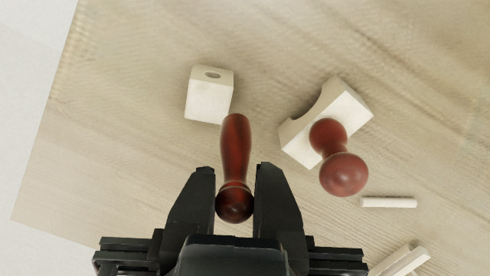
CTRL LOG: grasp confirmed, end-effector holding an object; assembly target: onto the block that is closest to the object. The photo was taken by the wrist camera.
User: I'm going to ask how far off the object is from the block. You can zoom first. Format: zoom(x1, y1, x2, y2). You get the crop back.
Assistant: zoom(160, 60, 320, 220)
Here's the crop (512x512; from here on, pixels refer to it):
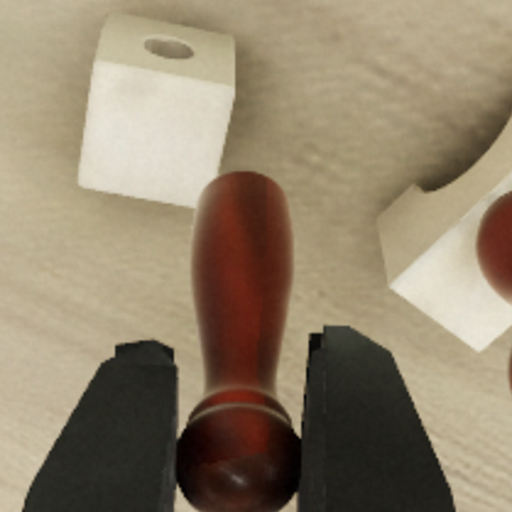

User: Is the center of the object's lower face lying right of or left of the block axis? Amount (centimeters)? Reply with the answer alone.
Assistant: 1.90 cm right

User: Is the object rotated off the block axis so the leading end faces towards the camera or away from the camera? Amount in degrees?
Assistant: 5° towards

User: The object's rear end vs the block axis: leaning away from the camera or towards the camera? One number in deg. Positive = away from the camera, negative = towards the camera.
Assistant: 5

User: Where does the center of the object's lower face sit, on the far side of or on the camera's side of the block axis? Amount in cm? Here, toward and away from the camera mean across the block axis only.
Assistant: 0.20 cm to the far side

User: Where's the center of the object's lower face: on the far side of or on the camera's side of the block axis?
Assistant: Far side

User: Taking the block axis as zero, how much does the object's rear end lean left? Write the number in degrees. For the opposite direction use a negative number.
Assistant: -1

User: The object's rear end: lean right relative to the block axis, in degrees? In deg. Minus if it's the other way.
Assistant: 1

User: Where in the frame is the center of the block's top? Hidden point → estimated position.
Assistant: [153, 140]

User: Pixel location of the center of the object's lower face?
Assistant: [243, 207]

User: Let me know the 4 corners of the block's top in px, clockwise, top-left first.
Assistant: [93, 61], [236, 89], [209, 213], [76, 188]

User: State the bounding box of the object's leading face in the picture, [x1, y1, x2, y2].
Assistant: [196, 168, 289, 244]

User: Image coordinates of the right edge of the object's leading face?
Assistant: [289, 212]

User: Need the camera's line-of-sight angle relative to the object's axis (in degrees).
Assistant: 35

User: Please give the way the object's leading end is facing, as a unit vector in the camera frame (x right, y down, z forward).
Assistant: [-0.01, -0.61, 0.79]

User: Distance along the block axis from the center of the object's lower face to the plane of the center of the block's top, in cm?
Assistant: 1.98 cm

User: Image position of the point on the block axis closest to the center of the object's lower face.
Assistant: [144, 187]

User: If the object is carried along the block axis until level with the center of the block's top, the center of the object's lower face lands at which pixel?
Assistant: [244, 159]

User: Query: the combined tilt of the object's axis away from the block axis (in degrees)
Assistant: 5
